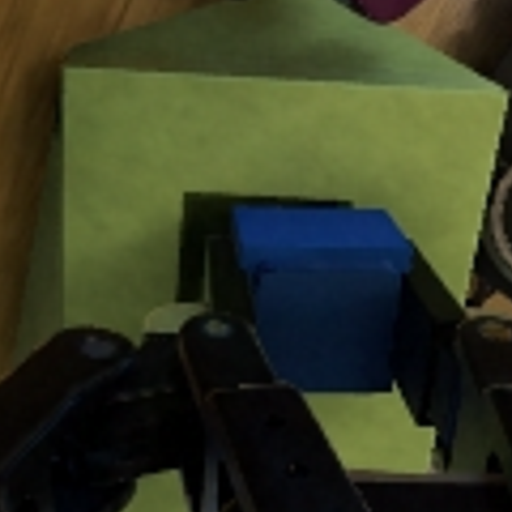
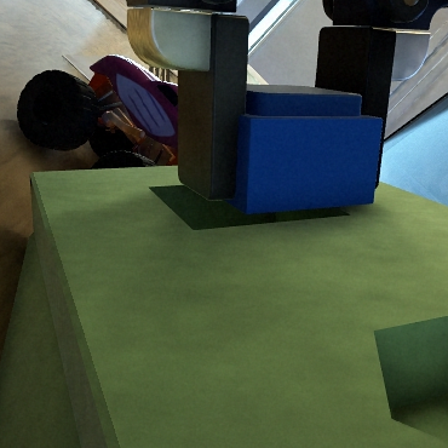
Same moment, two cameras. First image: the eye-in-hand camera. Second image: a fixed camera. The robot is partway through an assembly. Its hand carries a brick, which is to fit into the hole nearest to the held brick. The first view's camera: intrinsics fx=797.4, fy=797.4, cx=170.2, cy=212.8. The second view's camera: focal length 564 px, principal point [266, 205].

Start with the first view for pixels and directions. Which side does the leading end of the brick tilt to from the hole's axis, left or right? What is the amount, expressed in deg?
left, 1°
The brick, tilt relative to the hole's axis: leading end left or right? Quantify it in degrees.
left, 1°
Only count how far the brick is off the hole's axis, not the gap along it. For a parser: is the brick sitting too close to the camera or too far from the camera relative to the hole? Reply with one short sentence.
It is too far from the camera.
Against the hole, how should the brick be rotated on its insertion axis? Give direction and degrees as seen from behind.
Clockwise 2°
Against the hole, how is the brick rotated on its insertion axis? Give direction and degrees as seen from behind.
Anticlockwise 2°
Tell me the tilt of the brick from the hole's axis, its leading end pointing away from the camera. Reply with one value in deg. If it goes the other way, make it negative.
0
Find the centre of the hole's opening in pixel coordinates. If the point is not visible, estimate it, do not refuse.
[260, 273]
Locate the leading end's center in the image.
[303, 277]
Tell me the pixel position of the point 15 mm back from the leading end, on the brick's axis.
[315, 311]
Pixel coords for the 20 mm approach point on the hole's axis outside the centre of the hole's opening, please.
[270, 318]
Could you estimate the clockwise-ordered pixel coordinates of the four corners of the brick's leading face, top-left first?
[232, 206], [386, 208], [369, 343], [225, 341]
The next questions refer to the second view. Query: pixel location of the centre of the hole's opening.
[243, 200]
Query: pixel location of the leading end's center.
[277, 191]
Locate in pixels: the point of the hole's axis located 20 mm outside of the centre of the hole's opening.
[246, 112]
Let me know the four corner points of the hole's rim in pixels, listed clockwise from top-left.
[147, 187], [278, 179], [351, 215], [193, 230]
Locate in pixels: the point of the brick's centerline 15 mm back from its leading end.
[282, 127]
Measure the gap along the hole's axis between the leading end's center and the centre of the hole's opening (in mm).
1.5 mm
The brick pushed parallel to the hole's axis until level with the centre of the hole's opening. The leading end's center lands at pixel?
[277, 197]
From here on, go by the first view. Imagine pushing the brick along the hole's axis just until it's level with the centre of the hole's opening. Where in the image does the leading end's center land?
[302, 274]
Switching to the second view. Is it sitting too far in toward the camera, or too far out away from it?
Too far out away from it
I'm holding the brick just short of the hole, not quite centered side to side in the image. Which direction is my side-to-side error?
Rightward.
